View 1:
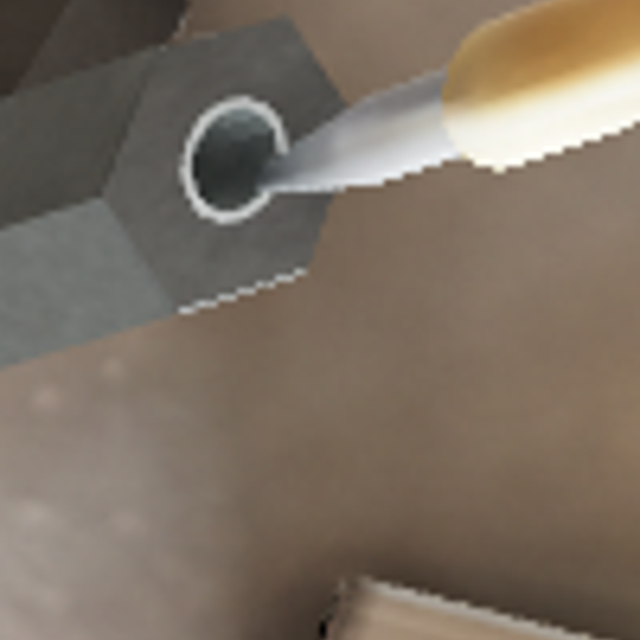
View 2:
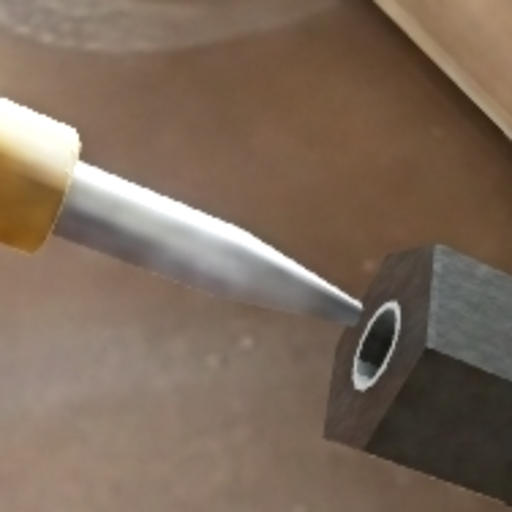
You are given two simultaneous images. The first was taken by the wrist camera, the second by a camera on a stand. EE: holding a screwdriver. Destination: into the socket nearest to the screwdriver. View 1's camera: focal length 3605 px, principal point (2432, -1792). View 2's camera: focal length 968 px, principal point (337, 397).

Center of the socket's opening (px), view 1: (234, 159)
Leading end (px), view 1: (268, 177)
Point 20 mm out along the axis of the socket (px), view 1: (436, 94)
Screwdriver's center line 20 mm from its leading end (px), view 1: (448, 112)
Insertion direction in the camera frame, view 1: [-0.88, 0.38, 0.28]
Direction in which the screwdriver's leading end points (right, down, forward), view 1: [-0.84, 0.42, 0.34]
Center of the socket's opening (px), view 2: (375, 345)
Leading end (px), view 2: (356, 315)
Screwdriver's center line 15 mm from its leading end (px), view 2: (192, 249)
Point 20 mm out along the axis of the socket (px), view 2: (151, 255)
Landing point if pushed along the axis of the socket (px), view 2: (380, 324)
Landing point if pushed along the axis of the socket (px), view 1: (245, 185)
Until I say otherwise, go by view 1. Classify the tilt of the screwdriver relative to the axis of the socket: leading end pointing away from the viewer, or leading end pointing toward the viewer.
Away
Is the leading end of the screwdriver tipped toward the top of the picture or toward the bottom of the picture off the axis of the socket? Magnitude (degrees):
1° down
